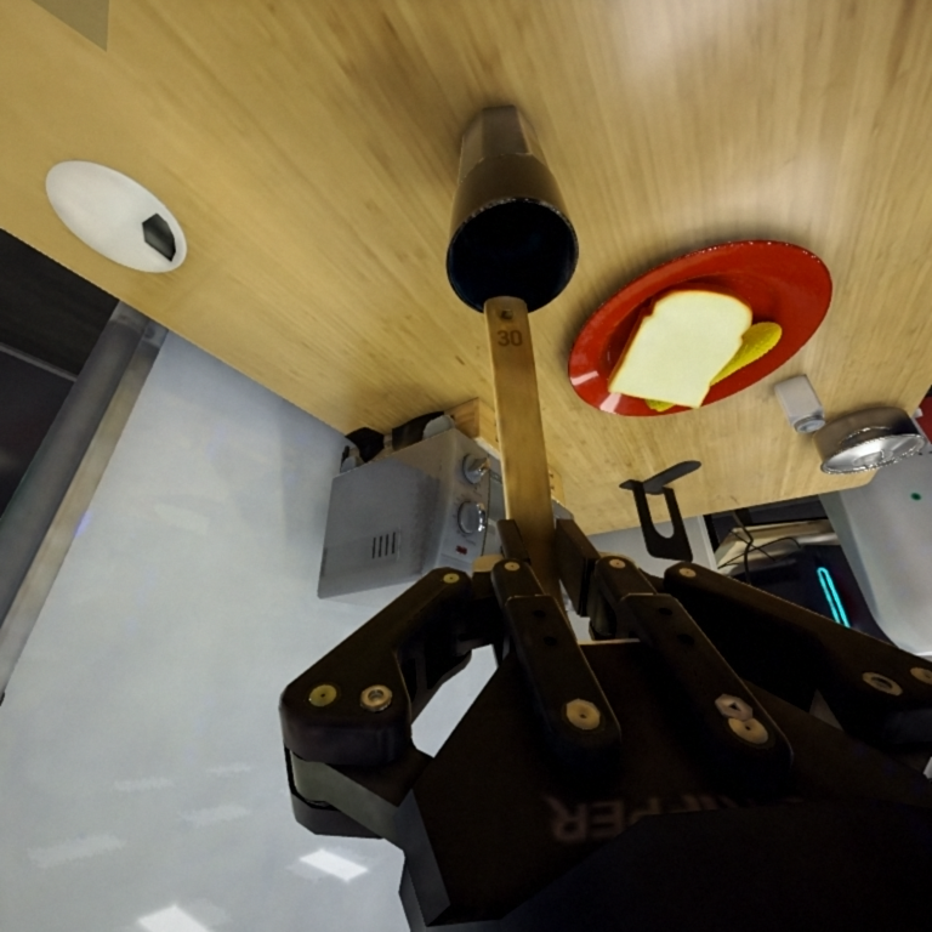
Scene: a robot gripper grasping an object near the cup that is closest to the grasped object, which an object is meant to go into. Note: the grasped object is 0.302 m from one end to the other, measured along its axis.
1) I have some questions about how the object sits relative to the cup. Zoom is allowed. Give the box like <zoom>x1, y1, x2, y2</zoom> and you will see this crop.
<zoom>400, 120, 740, 460</zoom>
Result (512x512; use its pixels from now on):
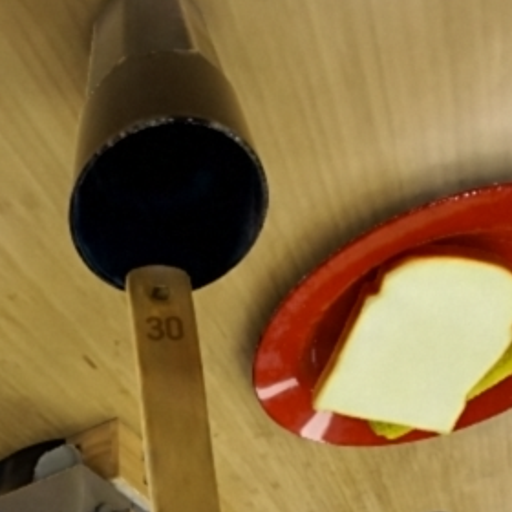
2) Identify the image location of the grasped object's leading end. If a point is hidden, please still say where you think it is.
[155, 272]
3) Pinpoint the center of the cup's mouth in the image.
[167, 220]
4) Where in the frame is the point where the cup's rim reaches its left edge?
[74, 235]
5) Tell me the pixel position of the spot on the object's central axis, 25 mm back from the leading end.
[160, 320]
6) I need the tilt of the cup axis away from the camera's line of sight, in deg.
37°
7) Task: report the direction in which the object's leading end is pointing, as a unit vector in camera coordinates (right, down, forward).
[-0.04, -0.89, 0.46]
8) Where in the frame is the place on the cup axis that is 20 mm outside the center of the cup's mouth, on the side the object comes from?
[171, 255]
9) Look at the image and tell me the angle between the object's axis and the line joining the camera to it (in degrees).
41°
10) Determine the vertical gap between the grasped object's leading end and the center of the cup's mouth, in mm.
16.6 mm
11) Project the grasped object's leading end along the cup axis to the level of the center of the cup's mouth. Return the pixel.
[152, 243]
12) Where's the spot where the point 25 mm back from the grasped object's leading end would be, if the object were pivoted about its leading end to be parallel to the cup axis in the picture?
[159, 319]
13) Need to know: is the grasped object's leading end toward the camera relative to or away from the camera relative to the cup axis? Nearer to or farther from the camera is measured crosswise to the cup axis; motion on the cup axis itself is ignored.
away
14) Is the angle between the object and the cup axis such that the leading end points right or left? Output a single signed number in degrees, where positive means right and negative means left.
-1
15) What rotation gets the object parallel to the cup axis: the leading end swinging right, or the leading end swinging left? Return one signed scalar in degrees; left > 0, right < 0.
-1
